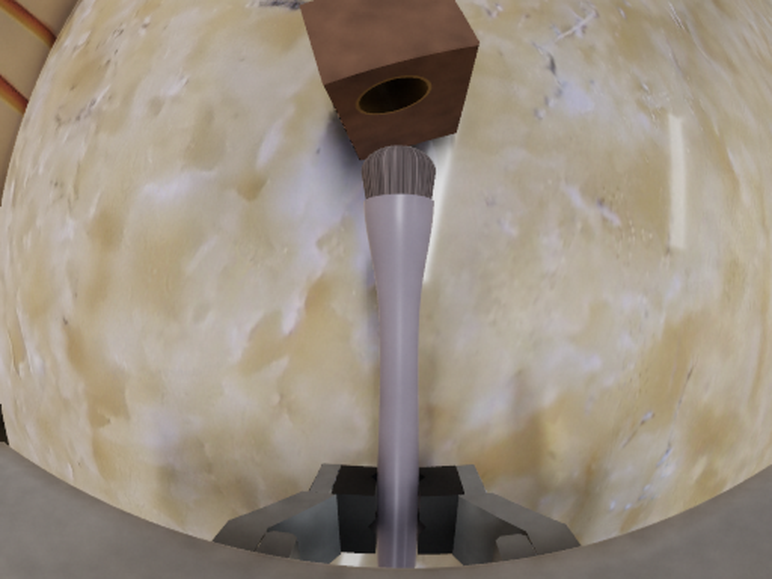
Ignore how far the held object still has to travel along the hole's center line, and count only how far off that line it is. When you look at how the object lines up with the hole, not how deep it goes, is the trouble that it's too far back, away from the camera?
No
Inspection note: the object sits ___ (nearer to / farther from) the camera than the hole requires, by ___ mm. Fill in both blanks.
Nearer to, 6.3 mm
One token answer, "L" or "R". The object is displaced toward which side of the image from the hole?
L
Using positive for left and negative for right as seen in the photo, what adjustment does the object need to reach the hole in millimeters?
-3.4 mm
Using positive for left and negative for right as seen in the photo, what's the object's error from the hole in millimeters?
+3.4 mm
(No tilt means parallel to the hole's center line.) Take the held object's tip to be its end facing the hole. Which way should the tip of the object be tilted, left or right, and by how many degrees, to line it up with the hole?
Left, 16.4 degrees
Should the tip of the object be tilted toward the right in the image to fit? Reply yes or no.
no
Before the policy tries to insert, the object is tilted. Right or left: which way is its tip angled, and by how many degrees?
Right, 16.4 degrees
